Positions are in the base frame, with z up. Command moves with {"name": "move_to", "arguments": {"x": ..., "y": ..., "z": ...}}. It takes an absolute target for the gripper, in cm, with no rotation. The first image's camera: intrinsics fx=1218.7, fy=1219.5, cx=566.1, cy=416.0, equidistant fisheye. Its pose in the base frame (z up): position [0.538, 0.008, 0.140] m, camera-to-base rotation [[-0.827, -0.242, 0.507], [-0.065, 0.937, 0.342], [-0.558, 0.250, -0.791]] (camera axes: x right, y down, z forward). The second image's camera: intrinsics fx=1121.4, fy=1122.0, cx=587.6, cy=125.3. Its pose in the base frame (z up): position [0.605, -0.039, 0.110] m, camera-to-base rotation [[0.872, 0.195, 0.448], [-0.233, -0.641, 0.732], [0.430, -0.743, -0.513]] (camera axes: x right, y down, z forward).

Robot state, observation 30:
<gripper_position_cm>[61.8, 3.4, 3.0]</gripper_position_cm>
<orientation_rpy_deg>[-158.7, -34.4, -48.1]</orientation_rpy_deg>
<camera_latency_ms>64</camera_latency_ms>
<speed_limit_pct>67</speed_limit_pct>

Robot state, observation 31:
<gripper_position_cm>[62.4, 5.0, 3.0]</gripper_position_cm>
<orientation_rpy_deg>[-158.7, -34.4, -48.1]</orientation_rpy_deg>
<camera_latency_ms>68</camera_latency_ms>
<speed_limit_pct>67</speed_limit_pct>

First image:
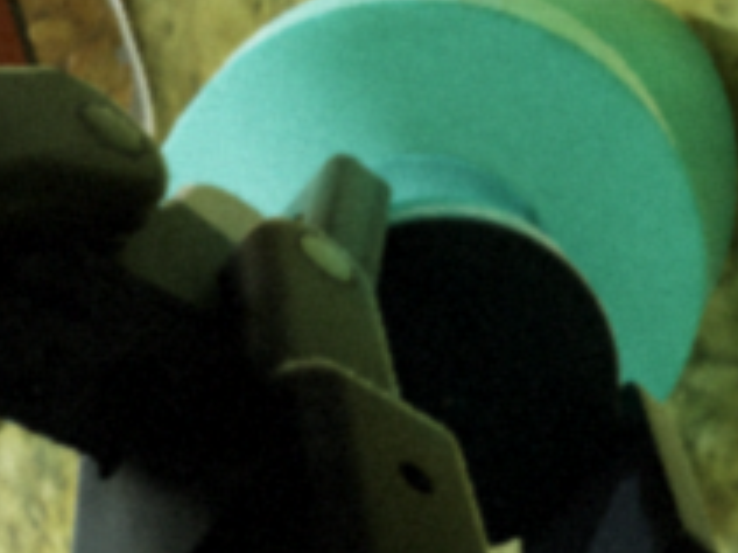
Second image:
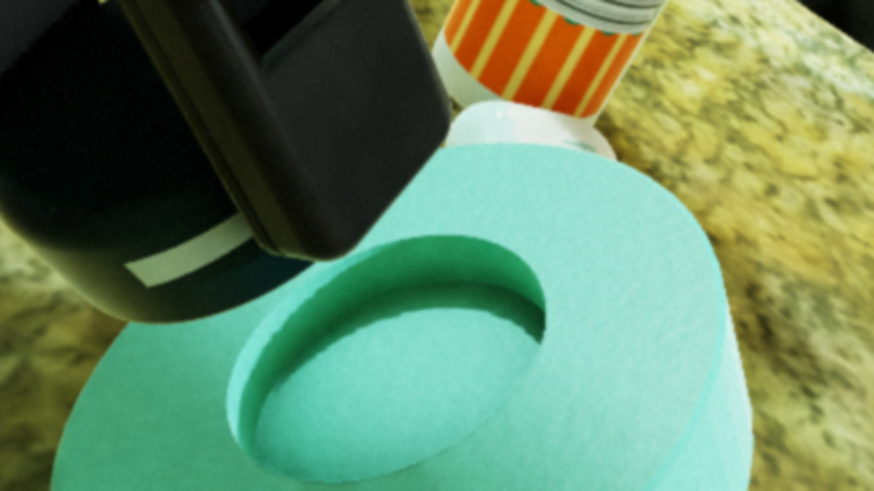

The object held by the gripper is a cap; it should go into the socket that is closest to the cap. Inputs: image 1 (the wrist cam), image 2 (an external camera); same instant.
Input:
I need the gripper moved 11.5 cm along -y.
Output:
{"name": "move_to", "arguments": {"x": 62.4, "y": -6.5, "z": 3.0}}
